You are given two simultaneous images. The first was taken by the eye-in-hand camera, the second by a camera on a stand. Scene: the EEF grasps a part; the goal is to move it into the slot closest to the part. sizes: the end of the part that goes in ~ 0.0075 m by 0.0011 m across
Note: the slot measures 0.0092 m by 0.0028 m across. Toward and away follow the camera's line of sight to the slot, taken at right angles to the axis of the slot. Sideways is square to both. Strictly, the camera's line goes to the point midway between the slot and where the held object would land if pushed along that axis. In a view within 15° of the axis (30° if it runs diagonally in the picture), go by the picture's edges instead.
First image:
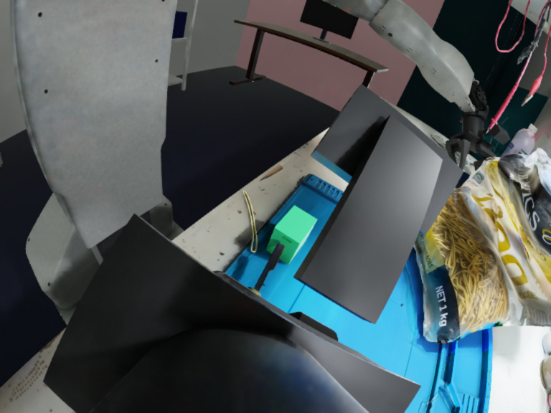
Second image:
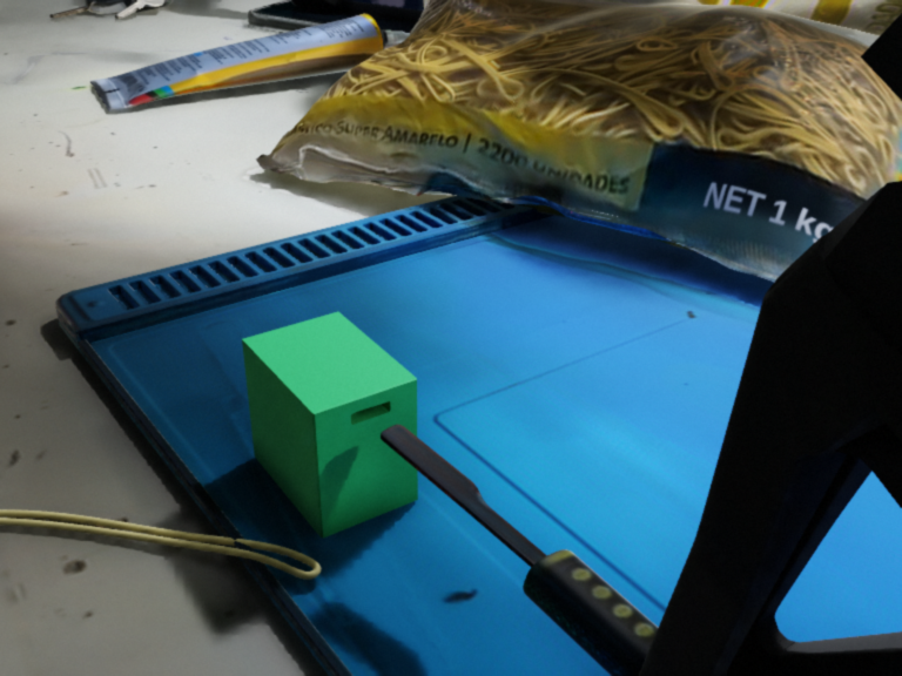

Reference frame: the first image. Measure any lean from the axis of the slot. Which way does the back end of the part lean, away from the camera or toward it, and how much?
Away from the camera, 6 degrees.

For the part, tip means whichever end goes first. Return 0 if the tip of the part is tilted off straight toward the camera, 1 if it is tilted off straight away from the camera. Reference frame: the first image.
0

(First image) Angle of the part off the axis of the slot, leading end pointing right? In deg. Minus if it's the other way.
-8

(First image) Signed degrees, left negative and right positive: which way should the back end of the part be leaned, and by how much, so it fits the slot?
-8°

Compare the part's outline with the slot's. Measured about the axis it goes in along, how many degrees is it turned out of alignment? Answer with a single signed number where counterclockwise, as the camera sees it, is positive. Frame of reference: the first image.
-11 degrees

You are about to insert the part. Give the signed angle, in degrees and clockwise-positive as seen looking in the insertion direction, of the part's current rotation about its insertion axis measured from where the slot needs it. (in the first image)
+11°
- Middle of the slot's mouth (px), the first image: (286, 239)
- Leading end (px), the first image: (281, 244)
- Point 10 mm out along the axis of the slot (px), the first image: (280, 246)
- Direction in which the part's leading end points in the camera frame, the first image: [0.43, -0.64, 0.63]
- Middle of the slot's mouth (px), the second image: (370, 412)
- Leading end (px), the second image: (388, 428)
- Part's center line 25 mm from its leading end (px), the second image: (471, 502)
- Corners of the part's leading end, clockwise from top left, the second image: (376, 429), (400, 422), (399, 426), (375, 433)
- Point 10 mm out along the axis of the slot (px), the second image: (396, 436)
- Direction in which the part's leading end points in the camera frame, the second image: [-0.64, -0.49, 0.59]
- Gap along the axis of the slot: 7.0 mm
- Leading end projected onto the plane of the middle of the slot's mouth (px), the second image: (370, 411)
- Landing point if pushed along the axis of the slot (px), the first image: (286, 238)

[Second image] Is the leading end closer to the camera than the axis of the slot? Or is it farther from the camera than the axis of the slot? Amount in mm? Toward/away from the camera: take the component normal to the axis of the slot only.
0.4 mm closer
